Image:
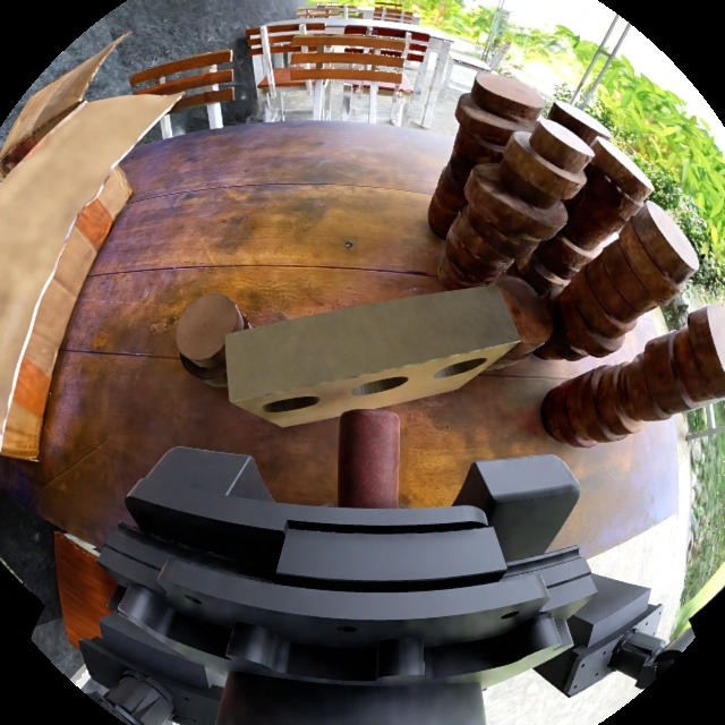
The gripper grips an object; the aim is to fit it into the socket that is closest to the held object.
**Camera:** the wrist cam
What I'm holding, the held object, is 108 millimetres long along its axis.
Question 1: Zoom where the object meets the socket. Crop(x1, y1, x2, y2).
crop(250, 350, 480, 580)
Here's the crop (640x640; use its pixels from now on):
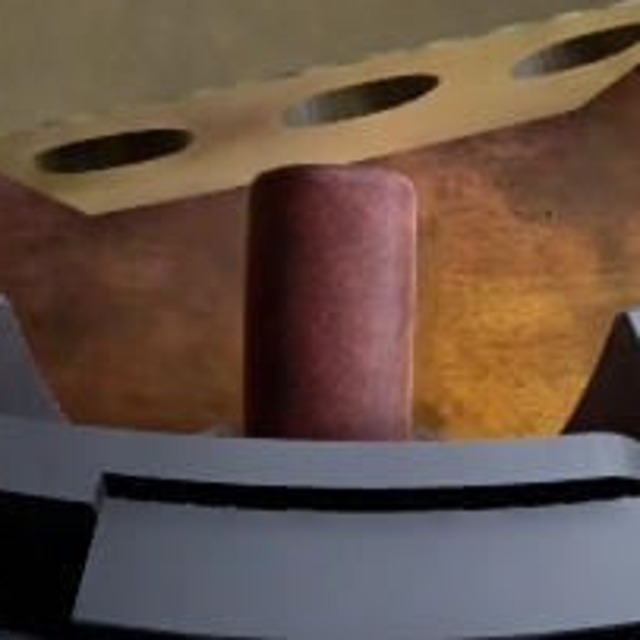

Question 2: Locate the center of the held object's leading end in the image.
(330, 171)

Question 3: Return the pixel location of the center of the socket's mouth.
(358, 102)

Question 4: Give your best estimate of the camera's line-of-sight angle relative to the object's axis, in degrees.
81°

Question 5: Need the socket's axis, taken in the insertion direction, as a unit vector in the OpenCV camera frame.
[-0.22, -0.93, 0.30]

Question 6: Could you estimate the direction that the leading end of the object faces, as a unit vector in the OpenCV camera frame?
[0.02, -0.95, 0.31]

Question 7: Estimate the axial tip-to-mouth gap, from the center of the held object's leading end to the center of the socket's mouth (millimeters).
13.9 mm

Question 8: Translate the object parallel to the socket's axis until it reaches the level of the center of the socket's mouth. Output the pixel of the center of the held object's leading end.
(314, 103)

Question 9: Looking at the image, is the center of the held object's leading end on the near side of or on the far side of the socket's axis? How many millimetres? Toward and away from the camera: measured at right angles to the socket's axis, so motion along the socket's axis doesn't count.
Hard to tell from this view: somewhere between 12.0 mm to the near side and 1.0 mm to the far side. I'd look again from closer, or from another side.

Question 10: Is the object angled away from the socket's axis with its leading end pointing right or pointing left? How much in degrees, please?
right, 14°

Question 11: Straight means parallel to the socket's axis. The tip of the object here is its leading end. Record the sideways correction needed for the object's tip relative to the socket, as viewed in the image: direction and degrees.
Left, 14°

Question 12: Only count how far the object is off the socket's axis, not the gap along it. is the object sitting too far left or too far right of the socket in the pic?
too far left

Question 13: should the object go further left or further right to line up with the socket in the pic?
further right
